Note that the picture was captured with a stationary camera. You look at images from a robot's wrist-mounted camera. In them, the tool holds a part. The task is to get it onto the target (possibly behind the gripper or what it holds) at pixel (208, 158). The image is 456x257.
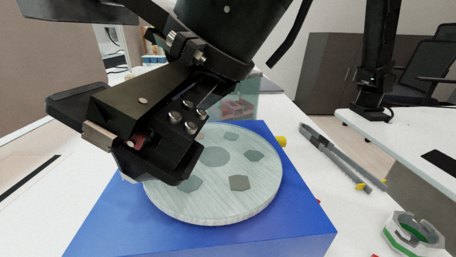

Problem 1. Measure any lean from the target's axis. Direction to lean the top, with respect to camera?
Away from the camera.
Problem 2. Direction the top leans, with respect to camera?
Toward the camera.
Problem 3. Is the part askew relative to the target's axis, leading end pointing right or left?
Left
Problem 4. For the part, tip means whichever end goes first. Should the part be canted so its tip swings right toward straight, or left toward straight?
Right
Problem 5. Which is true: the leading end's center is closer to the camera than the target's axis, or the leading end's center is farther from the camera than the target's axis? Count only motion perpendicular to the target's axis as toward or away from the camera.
Closer
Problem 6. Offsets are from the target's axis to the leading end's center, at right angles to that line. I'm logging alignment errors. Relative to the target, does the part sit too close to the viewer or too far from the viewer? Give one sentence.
It sits too close to the viewer.
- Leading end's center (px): [213, 161]
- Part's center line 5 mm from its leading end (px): [214, 156]
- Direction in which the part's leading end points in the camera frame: [-0.08, 0.86, 0.50]
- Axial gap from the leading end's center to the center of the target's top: 6.1 mm
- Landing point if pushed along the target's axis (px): [214, 165]
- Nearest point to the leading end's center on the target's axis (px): [208, 153]
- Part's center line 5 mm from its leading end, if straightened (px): [213, 156]
